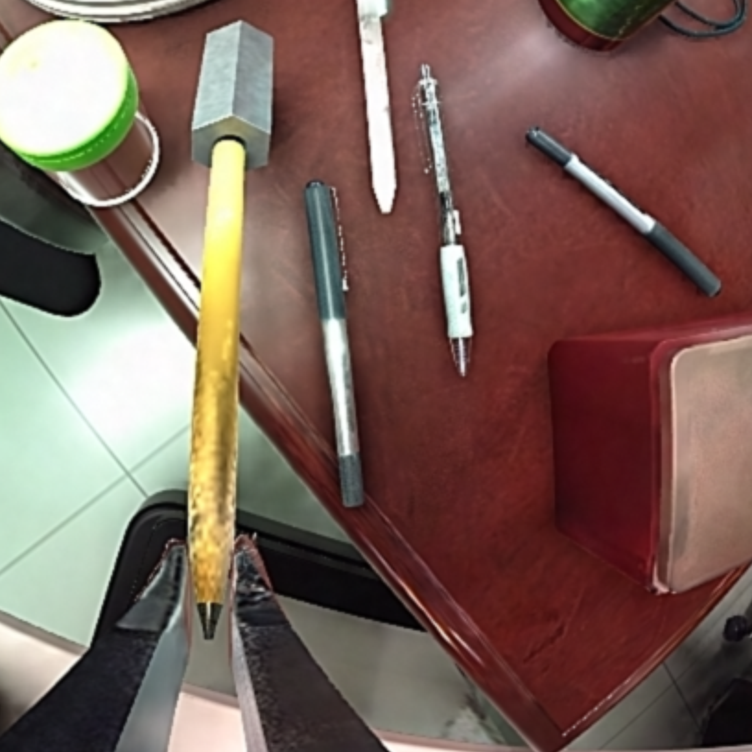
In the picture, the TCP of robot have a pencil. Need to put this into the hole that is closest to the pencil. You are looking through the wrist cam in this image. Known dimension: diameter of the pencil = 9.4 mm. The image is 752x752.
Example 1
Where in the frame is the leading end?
[228, 152]

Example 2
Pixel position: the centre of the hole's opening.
[230, 147]

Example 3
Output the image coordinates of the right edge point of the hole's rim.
[248, 149]

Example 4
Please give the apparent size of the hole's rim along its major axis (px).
36 px

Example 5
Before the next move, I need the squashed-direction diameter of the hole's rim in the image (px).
25 px

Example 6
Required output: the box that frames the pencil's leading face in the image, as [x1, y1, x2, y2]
[213, 140, 244, 164]

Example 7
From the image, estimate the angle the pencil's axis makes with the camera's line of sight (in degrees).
36.6°

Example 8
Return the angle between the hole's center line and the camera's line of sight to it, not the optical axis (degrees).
44.8°

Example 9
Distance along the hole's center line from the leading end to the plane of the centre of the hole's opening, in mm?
2.7 mm

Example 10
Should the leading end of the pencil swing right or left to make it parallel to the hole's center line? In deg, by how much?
Right, 0.7°

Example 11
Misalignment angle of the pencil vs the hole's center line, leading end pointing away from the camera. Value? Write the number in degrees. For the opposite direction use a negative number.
8.7

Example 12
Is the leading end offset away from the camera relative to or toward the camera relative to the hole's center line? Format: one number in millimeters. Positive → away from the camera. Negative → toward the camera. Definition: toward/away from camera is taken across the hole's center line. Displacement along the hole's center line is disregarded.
-0.4

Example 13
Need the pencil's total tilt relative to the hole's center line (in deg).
8.7°
